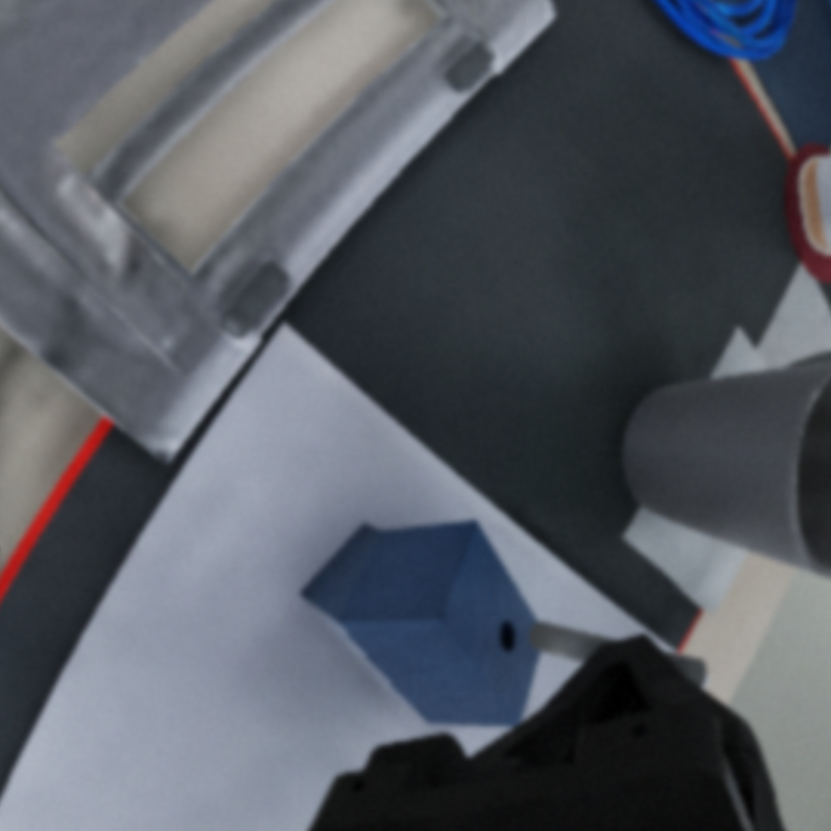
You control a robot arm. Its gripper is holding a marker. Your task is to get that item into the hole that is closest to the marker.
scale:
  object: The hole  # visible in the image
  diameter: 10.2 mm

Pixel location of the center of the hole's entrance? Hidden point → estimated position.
x=507, y=636
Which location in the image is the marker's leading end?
x=539, y=635
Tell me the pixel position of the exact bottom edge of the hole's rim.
x=508, y=652
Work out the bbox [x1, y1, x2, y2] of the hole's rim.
[500, 620, 514, 651]
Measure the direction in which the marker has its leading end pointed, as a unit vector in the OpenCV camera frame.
[-0.64, 0.01, 0.77]
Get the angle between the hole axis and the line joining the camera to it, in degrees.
62 degrees
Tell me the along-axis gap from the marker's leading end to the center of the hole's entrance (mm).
9.8 mm
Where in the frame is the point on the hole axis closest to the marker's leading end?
x=535, y=635
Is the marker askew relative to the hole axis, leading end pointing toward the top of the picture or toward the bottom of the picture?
Up
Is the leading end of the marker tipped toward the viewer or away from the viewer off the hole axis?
Away
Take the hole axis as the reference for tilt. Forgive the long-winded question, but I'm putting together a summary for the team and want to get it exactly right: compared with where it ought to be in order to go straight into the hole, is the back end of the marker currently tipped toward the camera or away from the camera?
Toward
